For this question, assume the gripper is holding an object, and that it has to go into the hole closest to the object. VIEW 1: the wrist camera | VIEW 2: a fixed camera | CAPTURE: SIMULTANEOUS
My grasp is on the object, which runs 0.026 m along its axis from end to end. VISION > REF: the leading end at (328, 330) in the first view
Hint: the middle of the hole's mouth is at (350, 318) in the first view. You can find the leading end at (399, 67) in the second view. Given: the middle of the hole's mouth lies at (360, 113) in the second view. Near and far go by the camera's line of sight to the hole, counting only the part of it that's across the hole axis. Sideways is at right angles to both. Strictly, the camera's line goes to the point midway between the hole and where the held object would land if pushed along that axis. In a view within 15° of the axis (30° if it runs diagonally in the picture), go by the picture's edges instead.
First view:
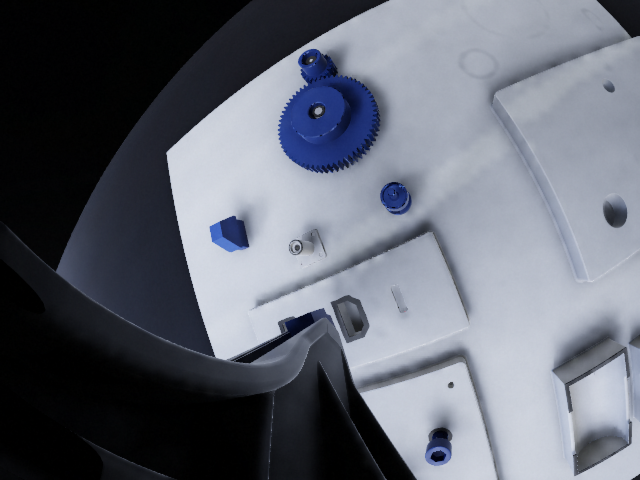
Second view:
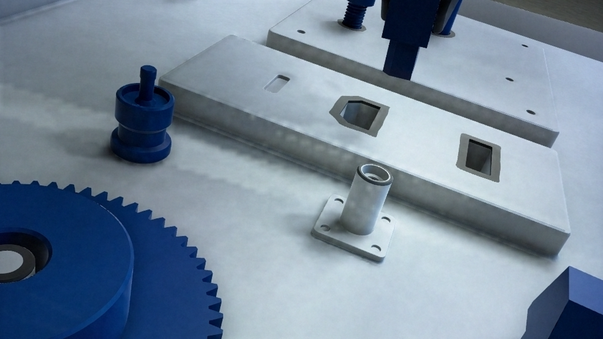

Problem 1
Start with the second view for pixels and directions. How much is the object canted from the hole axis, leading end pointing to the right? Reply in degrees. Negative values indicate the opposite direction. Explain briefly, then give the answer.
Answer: Leading end at (399, 67)
10 mm back along its center line: (408, 33)
If it were straight, that would be at (411, 34)
The difference has a component of 3.3 px to the left
At about 3.65 px/mm, that's 3.3 / 3.65 = 0.9 mm
Its tail end leans asin(0.9 / 10) = 5° that way, so its leading end points to the right
So: +5
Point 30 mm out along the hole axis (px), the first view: (329, 330)
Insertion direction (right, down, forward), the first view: [0.40, 0.07, 0.91]
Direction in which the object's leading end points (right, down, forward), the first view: [0.33, 0.12, 0.94]
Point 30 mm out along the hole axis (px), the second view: (391, 17)
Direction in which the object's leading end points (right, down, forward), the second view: [-0.15, 0.84, 0.52]
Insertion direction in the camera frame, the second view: [-0.24, 0.82, 0.52]
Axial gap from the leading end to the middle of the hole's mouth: 17.1 mm
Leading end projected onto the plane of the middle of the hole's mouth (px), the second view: (380, 119)
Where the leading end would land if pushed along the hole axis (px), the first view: (340, 323)
